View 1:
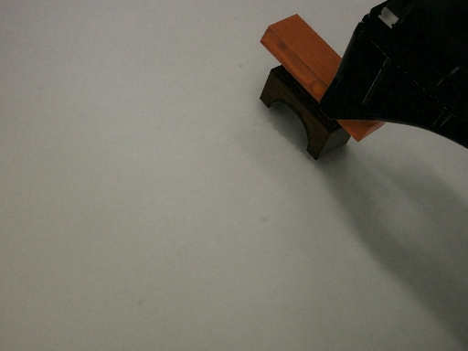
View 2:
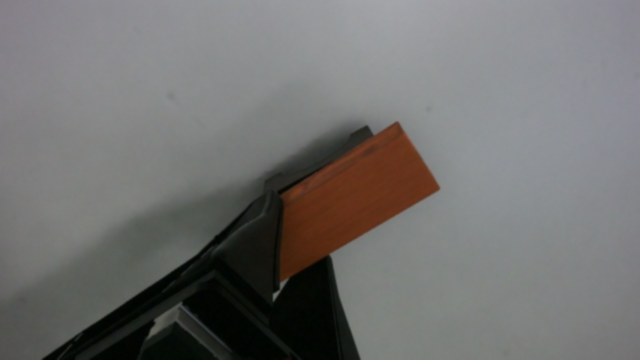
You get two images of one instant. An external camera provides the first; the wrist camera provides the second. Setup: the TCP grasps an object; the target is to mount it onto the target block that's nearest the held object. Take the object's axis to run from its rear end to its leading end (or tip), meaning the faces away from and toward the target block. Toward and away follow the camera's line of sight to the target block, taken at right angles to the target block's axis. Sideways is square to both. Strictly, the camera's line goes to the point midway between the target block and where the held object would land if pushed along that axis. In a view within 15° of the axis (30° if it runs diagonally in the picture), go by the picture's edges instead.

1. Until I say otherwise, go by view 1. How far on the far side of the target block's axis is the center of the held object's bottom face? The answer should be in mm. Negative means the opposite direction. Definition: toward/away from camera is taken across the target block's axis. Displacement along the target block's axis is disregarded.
-4

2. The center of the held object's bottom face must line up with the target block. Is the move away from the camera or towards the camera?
away

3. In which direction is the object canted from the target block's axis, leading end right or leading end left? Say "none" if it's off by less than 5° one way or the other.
left

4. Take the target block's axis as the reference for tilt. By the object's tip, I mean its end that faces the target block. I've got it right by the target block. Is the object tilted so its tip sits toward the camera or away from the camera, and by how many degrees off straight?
Tip toward the camera, 4.8°

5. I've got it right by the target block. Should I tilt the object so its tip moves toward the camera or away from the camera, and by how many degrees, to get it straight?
Tip away from the camera, 4.8°

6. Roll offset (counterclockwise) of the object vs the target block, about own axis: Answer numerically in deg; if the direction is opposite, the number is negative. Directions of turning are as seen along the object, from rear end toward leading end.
6.1

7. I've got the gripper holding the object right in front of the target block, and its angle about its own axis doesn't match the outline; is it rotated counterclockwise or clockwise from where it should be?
It's rotated 6.1° counterclockwise from where it should be.

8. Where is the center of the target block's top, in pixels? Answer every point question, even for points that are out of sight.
(316, 92)

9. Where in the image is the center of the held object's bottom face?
(320, 83)

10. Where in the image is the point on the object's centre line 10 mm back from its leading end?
(328, 73)

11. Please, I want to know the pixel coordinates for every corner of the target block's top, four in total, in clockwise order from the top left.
(269, 68), (303, 53), (363, 116), (330, 133)

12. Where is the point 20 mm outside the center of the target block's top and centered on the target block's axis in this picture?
(326, 70)

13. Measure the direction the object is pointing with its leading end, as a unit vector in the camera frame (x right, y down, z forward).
[-0.37, 0.57, 0.73]

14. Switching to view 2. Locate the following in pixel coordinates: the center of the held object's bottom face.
(325, 202)

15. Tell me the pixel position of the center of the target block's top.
(332, 196)

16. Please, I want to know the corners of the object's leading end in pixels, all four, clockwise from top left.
(223, 230), (397, 119), (432, 173), (264, 273)

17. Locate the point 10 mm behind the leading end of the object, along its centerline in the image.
(327, 214)

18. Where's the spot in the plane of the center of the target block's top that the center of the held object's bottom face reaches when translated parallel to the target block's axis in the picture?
(324, 192)

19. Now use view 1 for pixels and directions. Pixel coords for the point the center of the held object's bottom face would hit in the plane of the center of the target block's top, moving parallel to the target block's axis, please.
(314, 96)
